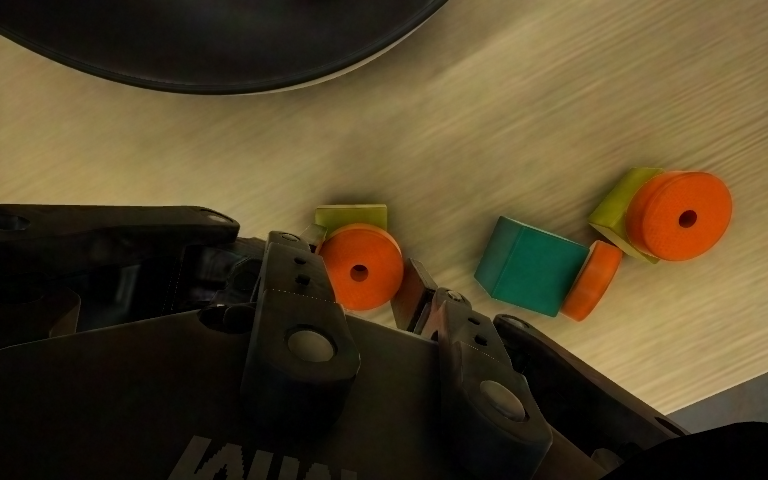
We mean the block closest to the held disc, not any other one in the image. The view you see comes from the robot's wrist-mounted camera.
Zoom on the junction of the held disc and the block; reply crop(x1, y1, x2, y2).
crop(290, 170, 470, 350)
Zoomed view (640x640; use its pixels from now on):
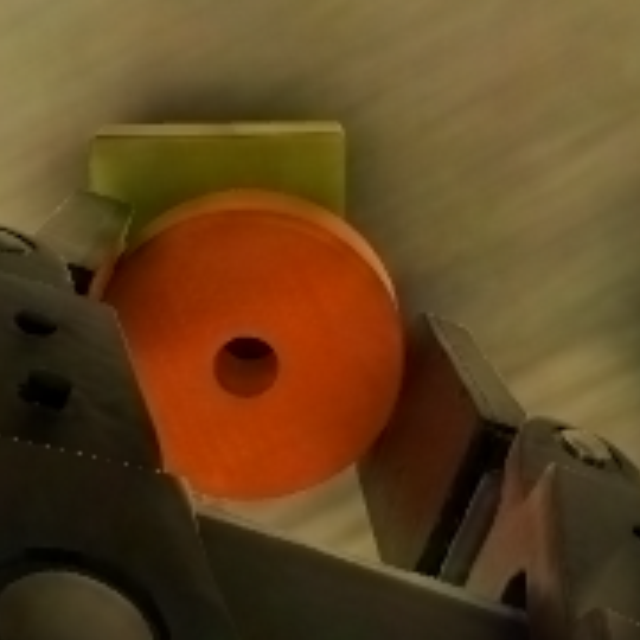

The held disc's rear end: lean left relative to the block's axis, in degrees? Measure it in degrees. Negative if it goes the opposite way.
-0.8

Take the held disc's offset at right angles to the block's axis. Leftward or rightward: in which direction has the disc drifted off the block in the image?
Rightward

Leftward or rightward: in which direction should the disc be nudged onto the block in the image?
Leftward

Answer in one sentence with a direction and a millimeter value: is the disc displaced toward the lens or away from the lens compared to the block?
It is displaced 7.8 mm away from the lens.

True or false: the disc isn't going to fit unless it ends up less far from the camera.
True

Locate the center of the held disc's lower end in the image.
[249, 330]

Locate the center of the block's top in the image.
[220, 255]

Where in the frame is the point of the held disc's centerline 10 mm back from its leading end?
[246, 364]

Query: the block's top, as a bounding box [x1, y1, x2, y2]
[84, 132, 348, 372]

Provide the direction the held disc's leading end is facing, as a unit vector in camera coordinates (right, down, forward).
[-0.03, -0.33, 0.94]

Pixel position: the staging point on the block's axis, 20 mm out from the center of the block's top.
[208, 302]

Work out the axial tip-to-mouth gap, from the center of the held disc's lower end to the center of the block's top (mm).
3.8

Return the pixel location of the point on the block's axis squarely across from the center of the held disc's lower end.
[218, 263]
